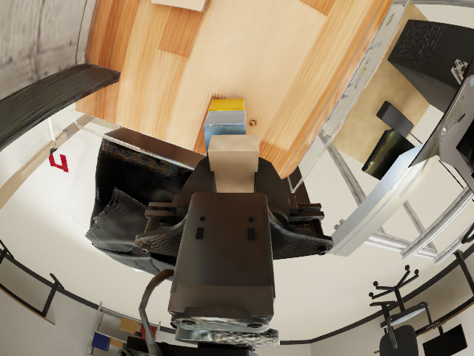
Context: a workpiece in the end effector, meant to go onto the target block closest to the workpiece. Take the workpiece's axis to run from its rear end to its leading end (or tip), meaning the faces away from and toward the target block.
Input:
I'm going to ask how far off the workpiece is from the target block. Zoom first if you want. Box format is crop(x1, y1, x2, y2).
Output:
crop(190, 90, 320, 220)
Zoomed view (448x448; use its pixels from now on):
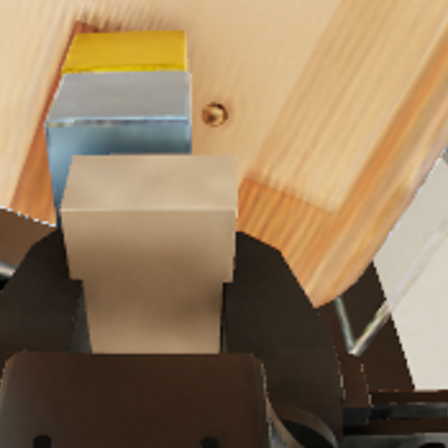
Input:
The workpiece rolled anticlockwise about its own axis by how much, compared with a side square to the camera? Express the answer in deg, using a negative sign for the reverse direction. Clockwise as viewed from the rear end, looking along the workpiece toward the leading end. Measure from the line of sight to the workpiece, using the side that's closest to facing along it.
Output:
3
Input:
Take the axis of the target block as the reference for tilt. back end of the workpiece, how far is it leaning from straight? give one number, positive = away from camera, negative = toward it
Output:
+11°
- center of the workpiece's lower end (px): [158, 270]
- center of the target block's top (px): [125, 249]
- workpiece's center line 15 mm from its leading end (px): [156, 327]
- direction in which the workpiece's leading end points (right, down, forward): [0.03, -0.75, 0.66]
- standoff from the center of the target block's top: 7.0 mm
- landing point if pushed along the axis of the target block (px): [159, 251]
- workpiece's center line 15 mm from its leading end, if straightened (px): [156, 316]
